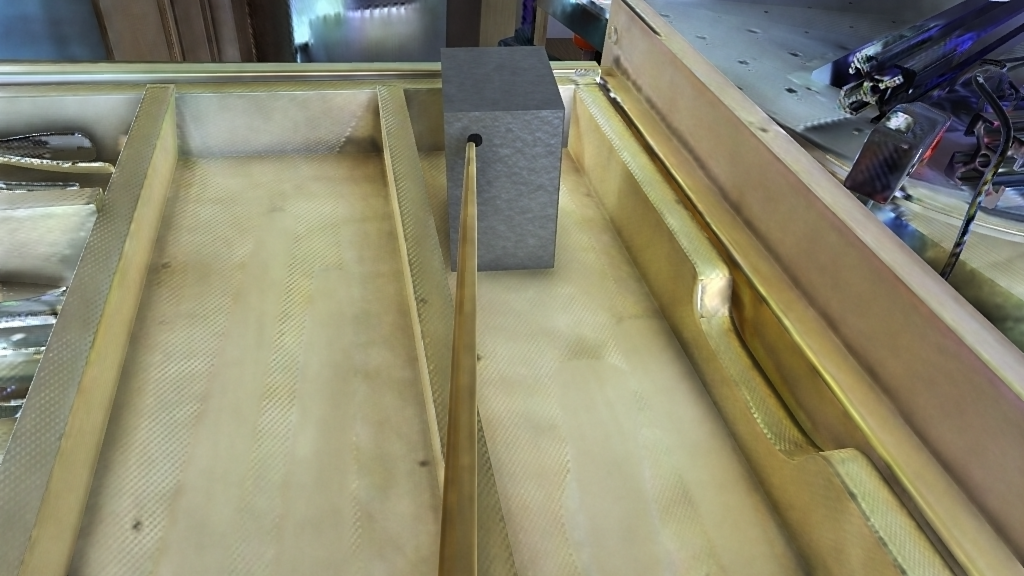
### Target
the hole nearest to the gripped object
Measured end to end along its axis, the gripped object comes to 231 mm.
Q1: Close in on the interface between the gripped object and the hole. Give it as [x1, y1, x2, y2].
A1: [430, 110, 530, 210]
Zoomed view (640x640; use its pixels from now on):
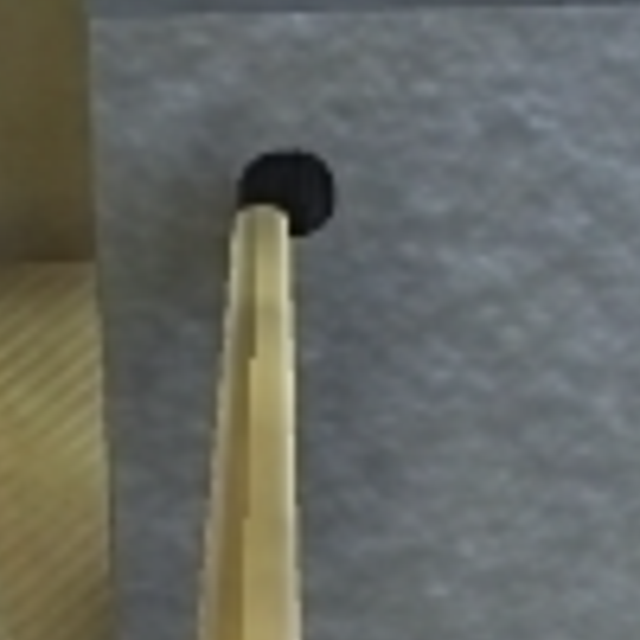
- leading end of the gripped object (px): (261, 229)
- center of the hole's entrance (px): (286, 194)
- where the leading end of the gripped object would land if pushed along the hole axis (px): (257, 189)
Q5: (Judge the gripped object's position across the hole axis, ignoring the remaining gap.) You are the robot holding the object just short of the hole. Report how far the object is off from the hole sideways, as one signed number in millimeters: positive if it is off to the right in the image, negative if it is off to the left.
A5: -1 mm
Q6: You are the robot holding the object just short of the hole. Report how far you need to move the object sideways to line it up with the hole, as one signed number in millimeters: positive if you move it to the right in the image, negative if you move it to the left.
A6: +1 mm
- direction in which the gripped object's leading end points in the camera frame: [-0.03, -0.65, 0.76]
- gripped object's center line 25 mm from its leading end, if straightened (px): (287, 481)
